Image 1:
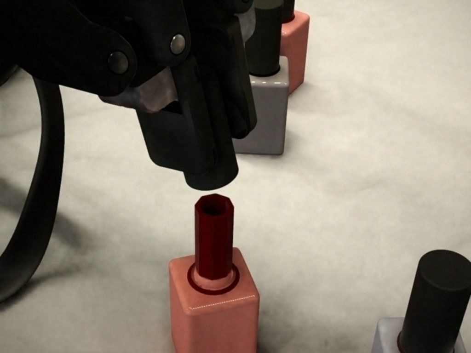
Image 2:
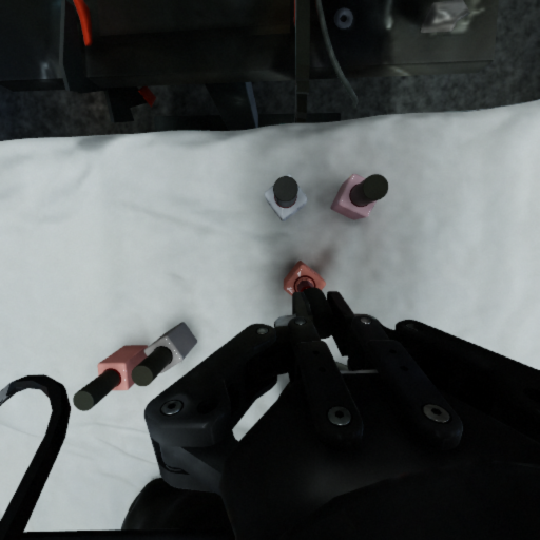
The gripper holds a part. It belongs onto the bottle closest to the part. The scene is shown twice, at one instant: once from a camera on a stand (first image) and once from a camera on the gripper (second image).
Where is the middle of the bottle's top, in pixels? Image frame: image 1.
(214, 206)
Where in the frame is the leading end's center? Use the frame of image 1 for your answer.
(212, 174)
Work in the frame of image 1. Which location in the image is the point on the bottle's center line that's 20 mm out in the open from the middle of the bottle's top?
(215, 157)
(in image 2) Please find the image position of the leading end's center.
(312, 298)
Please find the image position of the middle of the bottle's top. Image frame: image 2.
(307, 294)
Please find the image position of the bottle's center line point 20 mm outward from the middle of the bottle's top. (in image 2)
(310, 301)
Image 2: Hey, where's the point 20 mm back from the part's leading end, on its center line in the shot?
(317, 313)
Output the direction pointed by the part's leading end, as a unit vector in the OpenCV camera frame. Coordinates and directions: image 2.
[-0.02, -0.33, 0.95]
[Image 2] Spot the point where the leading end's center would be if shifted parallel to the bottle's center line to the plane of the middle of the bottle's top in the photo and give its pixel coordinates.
(310, 294)
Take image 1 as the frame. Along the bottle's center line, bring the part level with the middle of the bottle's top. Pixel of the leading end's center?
(211, 208)
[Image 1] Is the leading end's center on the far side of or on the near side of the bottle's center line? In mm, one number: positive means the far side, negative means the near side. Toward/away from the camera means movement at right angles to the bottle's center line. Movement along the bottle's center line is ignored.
-1
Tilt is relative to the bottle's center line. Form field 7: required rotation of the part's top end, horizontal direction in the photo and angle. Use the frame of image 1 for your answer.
Right, 12°
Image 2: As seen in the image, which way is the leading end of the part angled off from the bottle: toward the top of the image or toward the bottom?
top
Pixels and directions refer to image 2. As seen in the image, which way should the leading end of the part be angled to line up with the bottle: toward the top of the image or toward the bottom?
bottom
